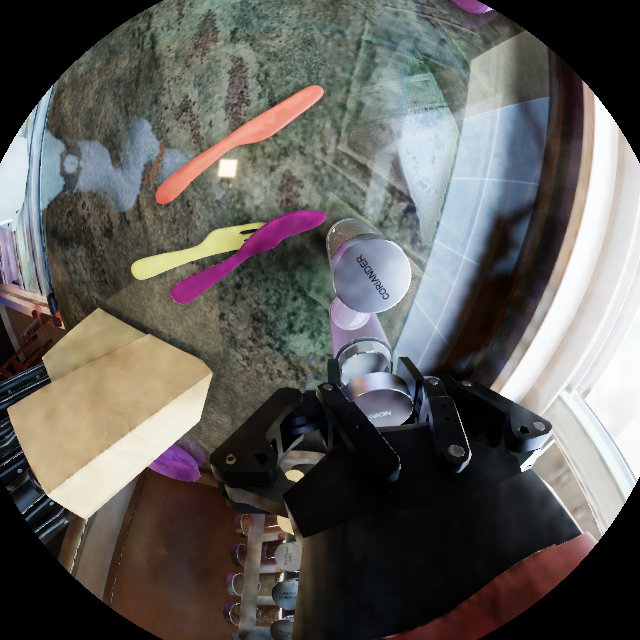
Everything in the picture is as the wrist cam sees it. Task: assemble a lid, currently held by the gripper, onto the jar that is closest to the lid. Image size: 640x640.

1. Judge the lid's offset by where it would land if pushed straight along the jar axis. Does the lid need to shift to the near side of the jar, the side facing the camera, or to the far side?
far
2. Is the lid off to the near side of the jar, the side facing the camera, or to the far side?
near
